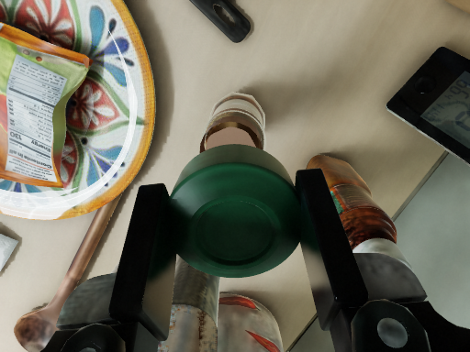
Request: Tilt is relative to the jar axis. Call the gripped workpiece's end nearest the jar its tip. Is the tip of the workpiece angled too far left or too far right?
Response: Too far left
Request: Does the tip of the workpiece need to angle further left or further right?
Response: Further right
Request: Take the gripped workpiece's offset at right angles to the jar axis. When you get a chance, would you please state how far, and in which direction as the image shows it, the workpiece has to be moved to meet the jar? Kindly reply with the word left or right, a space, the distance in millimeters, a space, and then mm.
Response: left 5 mm
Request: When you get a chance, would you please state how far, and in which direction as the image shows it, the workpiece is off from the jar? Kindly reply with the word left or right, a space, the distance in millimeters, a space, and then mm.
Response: right 5 mm
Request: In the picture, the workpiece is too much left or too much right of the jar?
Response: Too much right
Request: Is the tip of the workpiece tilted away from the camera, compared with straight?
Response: No
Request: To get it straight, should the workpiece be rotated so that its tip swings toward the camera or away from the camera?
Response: Away from the camera
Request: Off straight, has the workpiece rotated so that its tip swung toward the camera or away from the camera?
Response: Toward the camera
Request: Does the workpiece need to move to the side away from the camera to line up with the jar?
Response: Yes
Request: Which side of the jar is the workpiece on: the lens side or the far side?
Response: the lens side
